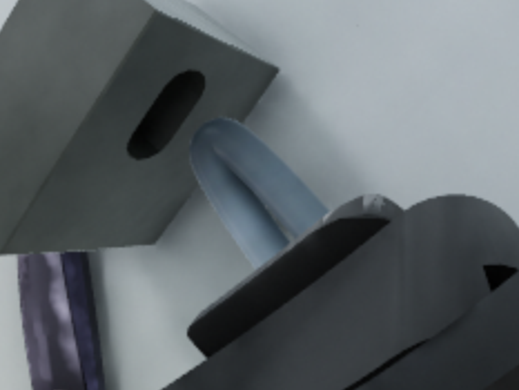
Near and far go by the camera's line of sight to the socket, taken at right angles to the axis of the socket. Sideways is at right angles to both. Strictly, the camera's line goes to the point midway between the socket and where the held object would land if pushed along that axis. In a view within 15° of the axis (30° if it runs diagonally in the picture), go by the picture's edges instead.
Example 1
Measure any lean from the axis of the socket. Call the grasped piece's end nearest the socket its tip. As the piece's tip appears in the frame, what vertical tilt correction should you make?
Tip tilted down
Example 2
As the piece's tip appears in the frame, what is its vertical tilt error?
Tip tilted up
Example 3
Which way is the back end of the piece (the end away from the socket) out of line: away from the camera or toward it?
Away from the camera
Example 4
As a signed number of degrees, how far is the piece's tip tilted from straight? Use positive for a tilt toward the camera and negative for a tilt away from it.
+9°
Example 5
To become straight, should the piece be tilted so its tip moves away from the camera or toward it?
It should be tilted so its tip moves away from the camera.
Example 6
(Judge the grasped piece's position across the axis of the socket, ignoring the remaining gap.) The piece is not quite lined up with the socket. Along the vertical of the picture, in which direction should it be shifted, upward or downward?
Downward
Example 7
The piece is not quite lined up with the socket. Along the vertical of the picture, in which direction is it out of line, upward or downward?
Upward
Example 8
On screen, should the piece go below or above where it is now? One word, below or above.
below
